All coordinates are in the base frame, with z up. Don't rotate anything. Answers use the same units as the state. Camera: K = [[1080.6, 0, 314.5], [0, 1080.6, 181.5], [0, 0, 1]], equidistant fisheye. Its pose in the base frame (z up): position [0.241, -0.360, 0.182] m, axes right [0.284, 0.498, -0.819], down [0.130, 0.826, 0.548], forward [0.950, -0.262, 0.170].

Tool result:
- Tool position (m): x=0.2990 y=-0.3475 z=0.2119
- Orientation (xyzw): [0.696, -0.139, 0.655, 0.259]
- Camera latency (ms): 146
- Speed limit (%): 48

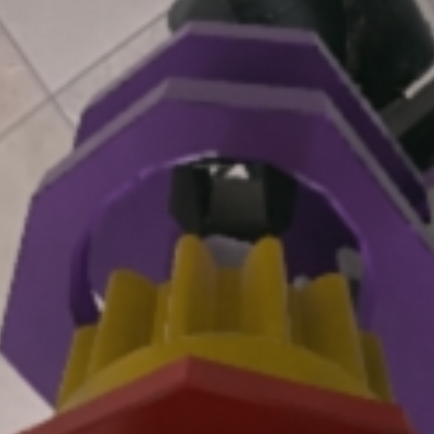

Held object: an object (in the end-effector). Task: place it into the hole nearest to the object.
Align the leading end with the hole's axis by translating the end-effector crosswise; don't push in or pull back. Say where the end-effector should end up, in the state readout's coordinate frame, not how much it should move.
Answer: x=0.2987 y=-0.3479 z=0.2119
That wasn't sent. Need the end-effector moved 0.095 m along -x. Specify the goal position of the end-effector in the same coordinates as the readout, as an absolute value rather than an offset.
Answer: x=0.2040 y=-0.3475 z=0.2119
